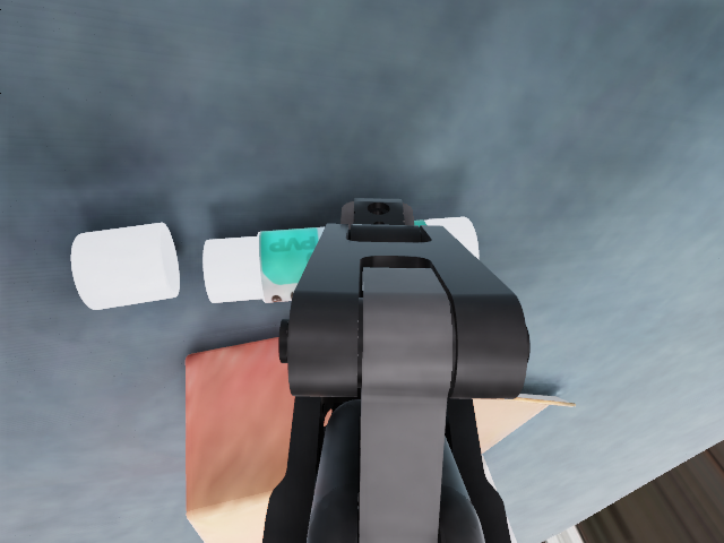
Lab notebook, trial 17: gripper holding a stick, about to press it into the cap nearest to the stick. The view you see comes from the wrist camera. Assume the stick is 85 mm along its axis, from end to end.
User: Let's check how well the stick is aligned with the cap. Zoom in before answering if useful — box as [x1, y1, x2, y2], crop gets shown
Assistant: [120, 160, 310, 350]
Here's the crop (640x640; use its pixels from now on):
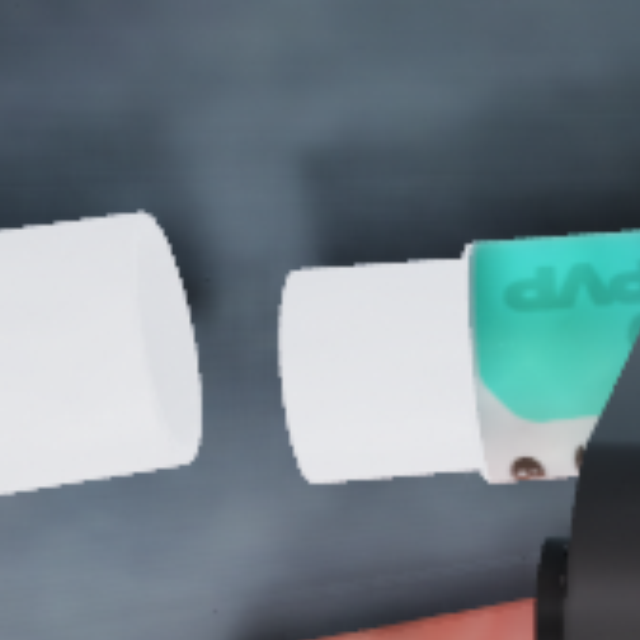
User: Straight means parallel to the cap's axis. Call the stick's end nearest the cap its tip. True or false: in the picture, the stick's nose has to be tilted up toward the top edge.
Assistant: False
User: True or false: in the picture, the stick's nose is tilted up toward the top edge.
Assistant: True
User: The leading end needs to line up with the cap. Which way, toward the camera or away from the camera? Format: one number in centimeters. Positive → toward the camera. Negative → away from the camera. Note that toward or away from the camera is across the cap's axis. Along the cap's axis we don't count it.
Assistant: 0.14
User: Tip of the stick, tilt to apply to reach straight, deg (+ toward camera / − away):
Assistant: 4.1°
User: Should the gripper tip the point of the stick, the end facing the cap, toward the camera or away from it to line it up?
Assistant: Toward the camera
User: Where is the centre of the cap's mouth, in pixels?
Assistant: (168, 338)
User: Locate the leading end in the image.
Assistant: (304, 377)
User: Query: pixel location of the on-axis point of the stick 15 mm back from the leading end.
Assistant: (465, 364)
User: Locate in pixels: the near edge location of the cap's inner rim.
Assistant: (143, 340)
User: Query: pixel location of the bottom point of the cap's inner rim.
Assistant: (188, 447)
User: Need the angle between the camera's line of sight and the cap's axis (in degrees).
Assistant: 78.5
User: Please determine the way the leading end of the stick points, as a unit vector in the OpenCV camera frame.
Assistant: [-0.99, 0.08, -0.11]
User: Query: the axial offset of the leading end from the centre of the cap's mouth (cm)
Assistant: 1.11
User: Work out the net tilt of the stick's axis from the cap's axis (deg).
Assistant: 5.9
